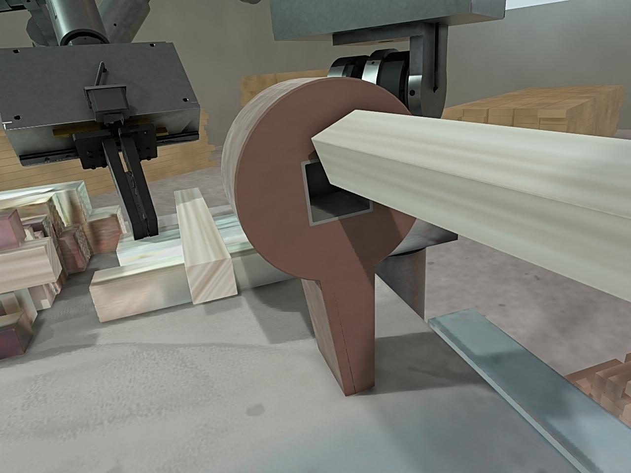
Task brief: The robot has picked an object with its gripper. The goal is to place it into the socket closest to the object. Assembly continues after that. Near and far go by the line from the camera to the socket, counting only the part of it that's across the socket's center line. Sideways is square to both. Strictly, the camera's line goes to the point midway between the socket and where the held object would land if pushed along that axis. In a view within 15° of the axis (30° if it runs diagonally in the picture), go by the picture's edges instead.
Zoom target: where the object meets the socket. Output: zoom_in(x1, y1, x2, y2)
zoom_in(240, 0, 540, 300)
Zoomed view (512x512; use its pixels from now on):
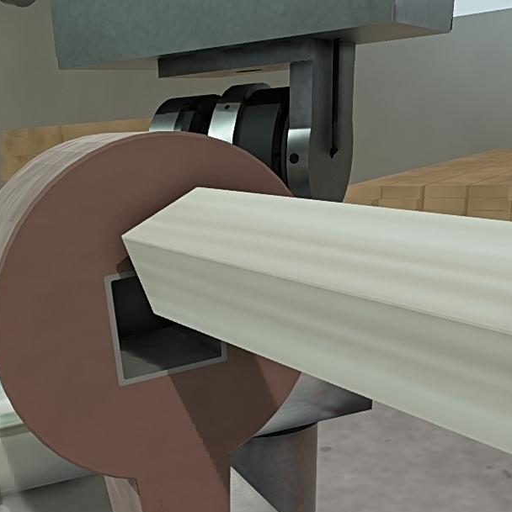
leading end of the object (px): [175, 251]
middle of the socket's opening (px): [168, 320]
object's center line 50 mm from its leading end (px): [394, 305]
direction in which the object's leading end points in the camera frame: [-0.50, -0.31, 0.80]
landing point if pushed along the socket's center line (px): [162, 246]

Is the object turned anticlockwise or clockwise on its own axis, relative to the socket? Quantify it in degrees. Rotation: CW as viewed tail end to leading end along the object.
anticlockwise, 18°

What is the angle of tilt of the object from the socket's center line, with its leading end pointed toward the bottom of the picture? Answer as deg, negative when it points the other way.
+5

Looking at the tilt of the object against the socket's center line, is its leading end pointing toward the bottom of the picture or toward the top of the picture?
down

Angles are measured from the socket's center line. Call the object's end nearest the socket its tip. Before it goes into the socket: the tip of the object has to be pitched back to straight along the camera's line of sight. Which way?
Away from the lens

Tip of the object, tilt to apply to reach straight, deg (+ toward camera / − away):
-11°

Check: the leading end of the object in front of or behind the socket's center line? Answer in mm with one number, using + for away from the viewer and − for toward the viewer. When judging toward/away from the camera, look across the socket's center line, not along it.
-8.2

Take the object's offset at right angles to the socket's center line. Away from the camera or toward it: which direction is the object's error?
Toward the camera.
